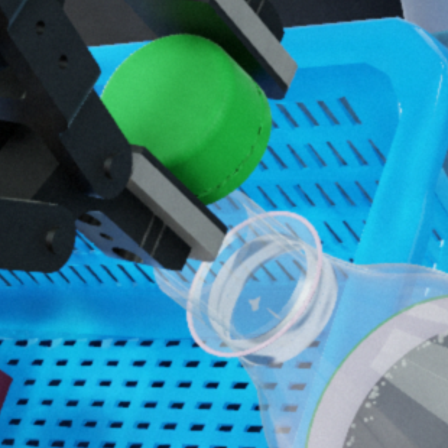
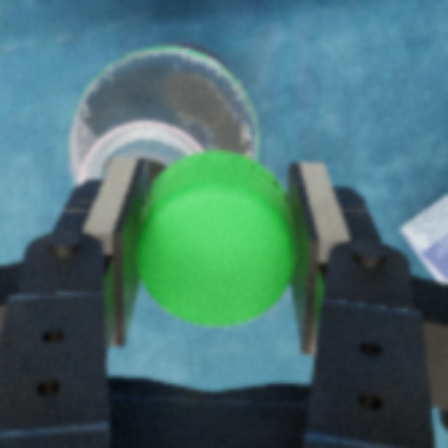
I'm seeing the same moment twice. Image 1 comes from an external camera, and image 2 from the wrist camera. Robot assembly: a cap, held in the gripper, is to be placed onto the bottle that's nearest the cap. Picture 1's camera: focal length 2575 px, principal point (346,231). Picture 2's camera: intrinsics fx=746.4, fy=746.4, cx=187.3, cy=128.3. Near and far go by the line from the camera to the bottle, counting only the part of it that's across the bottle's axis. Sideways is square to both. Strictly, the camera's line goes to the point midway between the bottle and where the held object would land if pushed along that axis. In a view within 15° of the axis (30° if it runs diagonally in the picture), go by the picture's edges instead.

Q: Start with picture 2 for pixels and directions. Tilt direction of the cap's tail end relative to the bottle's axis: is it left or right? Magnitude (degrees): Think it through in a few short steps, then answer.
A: Leading end at (216,220)
10 mm back along its center line: (215,243)
If it were straight, that would be at (217,234)
The difference has a component of 1.4 px left
At about 5.24 px/mm, that's 1.4 / 5.24 = 0.3 mm
Its tail end leans asin(0.3 / 10) = 2° that way, so its leading end points right
So: 2° left

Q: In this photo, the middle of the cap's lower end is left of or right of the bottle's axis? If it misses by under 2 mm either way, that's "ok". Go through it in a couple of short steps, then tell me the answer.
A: Leading end at (216,220), bottle at (140,206)
Gap along the axis ≈ 11.3 mm
Pushed straight on, it lands at (216,207)
Its miss has a component of 76.0 px right
Scale that way ≈ 4.56 px/mm
Offset = 76.0 / 4.56 = 16.7 mm
So: right

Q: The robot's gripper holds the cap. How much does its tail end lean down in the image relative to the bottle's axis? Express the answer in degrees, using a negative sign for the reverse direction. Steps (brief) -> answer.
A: Leading end at (216,220)
10 mm back along its center line: (215,243)
If it were straight, that would be at (217,234)
The difference has a component of 9.6 px down in the image
At about 5.07 px/mm, that's 9.6 / 5.07 = 1.9 mm
Its tail end leans asin(1.9 / 10) = 11° that way, so its leading end points up in the image
So: 11

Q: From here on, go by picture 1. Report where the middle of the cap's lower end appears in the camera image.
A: (201,139)

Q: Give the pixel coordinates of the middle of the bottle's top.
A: (203,242)

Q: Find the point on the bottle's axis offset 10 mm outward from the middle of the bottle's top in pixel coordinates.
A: (173,217)

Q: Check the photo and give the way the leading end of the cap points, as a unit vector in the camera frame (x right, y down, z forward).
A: [0.42, 0.44, 0.79]

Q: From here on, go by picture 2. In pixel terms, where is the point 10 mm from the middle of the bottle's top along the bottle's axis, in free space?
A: (135,218)

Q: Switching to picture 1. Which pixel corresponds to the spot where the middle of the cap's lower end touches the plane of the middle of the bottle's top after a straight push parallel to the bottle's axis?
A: (235,169)

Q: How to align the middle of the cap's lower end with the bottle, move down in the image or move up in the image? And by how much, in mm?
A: 15.1 mm down

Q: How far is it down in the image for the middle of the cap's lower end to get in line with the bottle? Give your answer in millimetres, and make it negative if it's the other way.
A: 15.1
